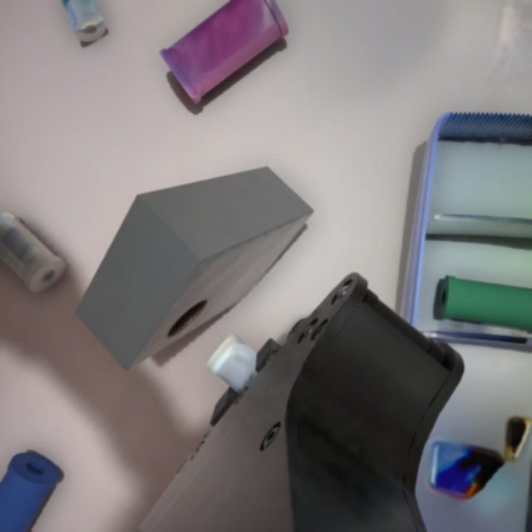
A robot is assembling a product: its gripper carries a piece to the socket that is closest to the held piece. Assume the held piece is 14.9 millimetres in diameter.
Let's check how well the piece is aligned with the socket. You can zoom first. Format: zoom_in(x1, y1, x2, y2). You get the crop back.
zoom_in(110, 260, 260, 410)
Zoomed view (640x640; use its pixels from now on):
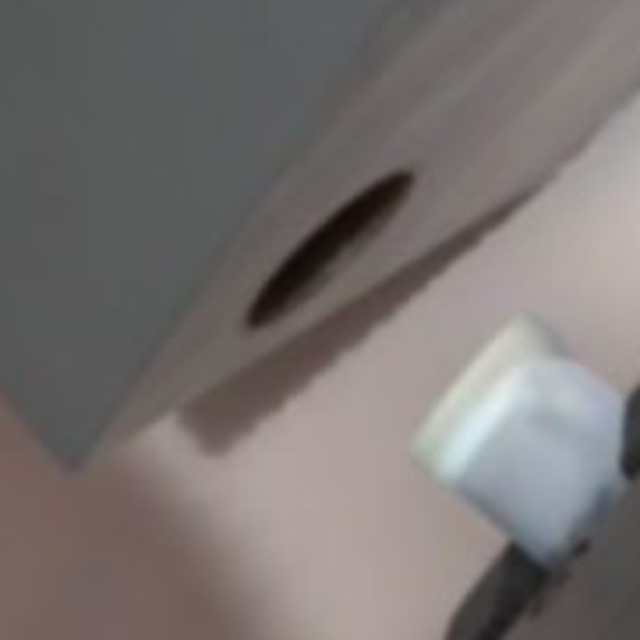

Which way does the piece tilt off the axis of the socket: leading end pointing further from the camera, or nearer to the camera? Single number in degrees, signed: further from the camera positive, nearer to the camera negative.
0

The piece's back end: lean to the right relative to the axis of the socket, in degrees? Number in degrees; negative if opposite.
6

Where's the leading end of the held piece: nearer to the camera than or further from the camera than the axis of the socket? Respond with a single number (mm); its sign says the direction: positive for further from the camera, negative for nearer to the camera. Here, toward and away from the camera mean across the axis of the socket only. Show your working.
Leading end at (470, 385), socket at (331, 249)
Gap along the axis ≈ 15.3 mm
Pushed straight in, it lands at (340, 246)
Its miss has a component of 4.0 px further from the camera
Scale that way ≈ 2.63 px/mm
Offset = 4.0 / 2.63 = 1.5 mm
Answer: 1.5
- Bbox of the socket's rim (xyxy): [246, 171, 413, 328]
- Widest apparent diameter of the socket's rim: 225 px
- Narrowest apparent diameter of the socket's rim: 47 px
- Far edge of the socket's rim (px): (346, 266)
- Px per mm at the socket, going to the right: 12.8
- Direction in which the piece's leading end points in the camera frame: [-0.77, -0.61, 0.16]
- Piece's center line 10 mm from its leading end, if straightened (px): (558, 478)
